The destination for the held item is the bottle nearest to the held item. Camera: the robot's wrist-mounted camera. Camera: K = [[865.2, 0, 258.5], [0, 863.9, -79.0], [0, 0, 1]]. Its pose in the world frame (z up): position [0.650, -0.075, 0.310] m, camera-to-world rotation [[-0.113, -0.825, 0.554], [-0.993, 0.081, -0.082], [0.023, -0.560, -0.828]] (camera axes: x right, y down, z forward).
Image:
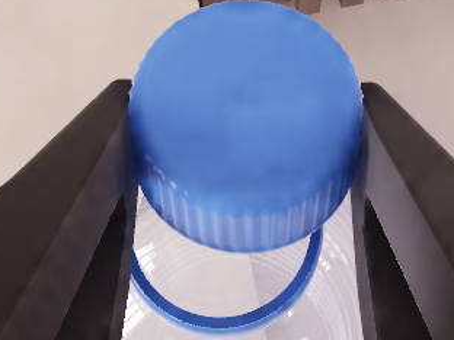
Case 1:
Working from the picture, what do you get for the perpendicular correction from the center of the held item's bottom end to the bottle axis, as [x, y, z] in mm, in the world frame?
[-5.5, 3.9, 0.0]
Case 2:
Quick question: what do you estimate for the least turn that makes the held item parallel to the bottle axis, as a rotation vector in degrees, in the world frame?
[0, -4, 0]
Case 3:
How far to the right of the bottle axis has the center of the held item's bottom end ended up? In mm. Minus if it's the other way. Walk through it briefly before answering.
Lower end at (245,139), bottle at (220,198)
Gap along the axis ≈ 6.1 mm
Pushed straight on, it lands at (245,155)
Its miss has a component of 25.1 px right
Scale that way ≈ 7.38 px/mm
Offset = 25.1 / 7.38 = 3.4 mm
=> 3.4
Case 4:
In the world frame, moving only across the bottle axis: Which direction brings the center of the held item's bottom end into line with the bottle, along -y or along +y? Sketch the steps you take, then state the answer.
Move right ≈ -3.4 mm, along [-0.09, -1.00, 0.00]
Move to the far side ≈ -5.8 mm, along [1.00, -0.09, 0.00]
y: -3.4 × -1.0 + -5.8 × -0.09 = 3.9 mm
=> +y
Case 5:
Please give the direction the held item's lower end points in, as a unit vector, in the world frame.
[-0.07, 0.00, -1.00]
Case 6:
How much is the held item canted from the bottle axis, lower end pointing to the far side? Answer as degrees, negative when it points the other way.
-4
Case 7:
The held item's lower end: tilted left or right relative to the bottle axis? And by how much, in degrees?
0°
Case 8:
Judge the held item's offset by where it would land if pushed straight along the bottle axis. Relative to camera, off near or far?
Far
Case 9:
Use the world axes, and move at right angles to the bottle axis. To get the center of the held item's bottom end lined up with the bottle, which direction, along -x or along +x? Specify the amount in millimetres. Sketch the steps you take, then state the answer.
Move right ≈ -3.4 mm, along [-0.09, -1.00, 0.00]
Move to the far side ≈ -5.8 mm, along [1.00, -0.09, 0.00]
x: -3.4 × -0.09 + -5.8 × 1.0 = -5.5 mm
=> 5.5 mm -x
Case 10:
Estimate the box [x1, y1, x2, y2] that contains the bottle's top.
[125, 108, 314, 300]
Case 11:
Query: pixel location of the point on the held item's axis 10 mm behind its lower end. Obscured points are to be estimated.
(246,106)
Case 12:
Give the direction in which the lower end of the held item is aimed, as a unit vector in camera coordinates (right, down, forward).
[-0.02, 0.61, 0.79]
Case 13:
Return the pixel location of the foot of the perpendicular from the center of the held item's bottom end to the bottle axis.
(219,184)
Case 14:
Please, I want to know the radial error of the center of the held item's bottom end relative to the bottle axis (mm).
6.7
